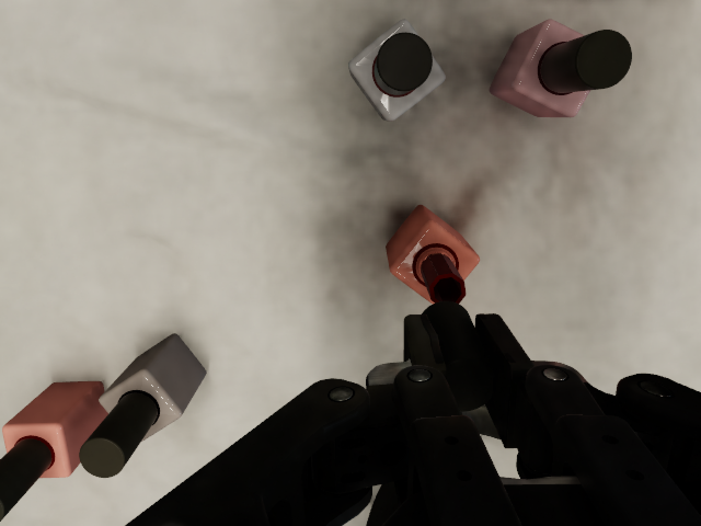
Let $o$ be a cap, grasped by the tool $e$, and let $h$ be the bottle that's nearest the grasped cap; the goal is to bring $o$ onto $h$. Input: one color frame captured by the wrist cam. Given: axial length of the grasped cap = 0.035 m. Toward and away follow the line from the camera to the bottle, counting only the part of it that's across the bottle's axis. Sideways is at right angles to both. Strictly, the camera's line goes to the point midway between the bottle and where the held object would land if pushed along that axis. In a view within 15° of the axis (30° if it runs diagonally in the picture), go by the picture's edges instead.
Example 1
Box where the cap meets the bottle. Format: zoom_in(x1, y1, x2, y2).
zoom_in(370, 260, 540, 430)
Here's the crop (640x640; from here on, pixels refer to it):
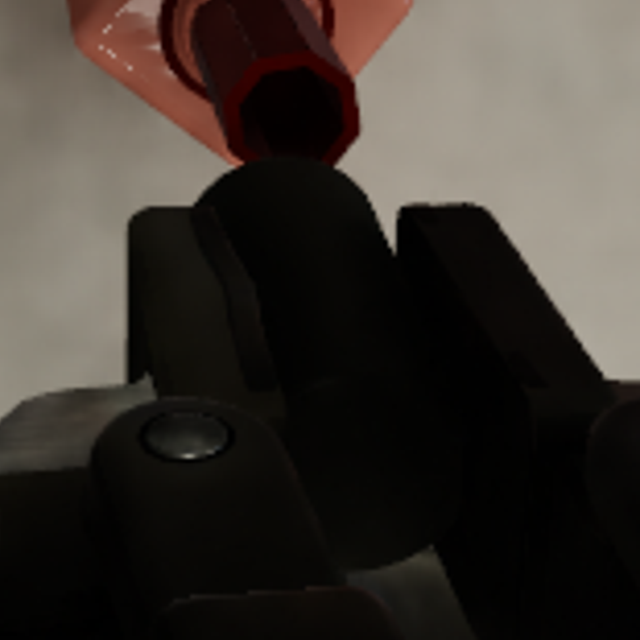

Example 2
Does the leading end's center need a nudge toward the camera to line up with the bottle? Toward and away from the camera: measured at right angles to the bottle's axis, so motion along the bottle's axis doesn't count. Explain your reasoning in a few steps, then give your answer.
Leading end at (279, 243), bottle at (292, 117)
Gap along the axis ≈ 12.4 mm
Pushed straight on, it lands at (260, 194)
Its miss has a component of 58.8 px away from the camera
Scale that way ≈ 10.5 px/mm
Offset = 58.8 / 10.5 = 5.6 mm
Final answer: Yes

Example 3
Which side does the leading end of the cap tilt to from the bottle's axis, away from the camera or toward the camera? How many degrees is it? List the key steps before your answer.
If it were straight, the cap would be seen about 22° from end-on
It's seen about 29° from end-on
Its rear end leans 29 - 22 = 7° away from the camera, so its leading end points toward the camera
Final answer: Toward, 7 degrees
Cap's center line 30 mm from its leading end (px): (344, 439)
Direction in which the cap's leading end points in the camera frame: [0.00, -0.37, 0.93]
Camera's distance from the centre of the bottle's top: 19.5 cm
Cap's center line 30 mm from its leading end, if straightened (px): (339, 394)
